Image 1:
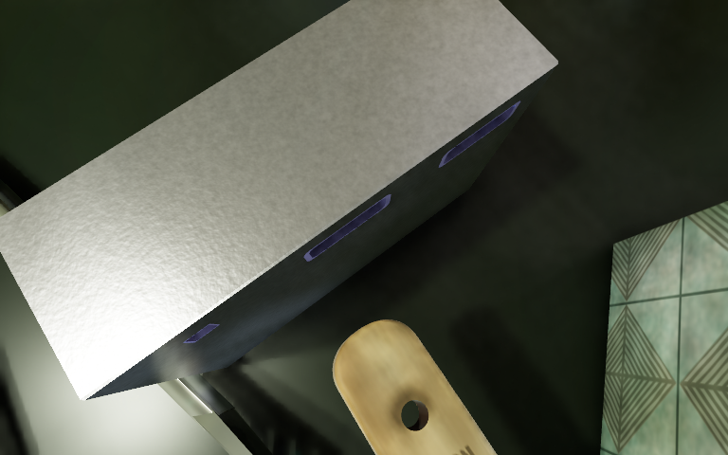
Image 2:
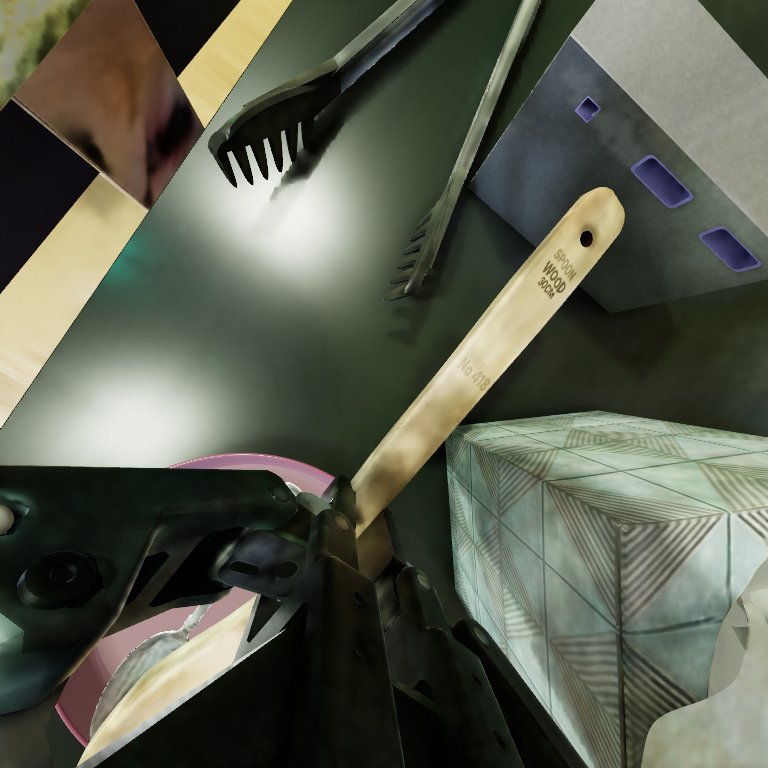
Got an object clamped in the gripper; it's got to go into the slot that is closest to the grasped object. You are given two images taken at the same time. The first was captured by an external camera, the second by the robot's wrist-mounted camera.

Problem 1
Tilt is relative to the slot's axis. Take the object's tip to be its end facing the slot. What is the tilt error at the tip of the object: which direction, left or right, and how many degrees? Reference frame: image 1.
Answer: Right, 3°
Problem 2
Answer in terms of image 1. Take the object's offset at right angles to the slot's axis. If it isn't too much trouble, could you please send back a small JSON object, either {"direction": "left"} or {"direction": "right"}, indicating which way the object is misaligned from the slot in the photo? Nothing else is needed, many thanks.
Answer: {"direction": "left"}
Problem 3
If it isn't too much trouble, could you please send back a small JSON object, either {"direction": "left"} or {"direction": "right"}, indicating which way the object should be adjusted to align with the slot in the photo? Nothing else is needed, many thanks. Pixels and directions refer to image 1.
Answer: {"direction": "right"}
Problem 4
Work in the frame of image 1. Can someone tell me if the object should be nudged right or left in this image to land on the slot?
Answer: It should be nudged right.
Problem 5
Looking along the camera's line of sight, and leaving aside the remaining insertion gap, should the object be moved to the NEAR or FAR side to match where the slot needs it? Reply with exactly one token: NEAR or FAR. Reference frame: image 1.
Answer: FAR
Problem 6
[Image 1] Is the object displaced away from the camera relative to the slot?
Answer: No
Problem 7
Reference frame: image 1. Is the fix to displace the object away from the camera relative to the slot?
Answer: Yes
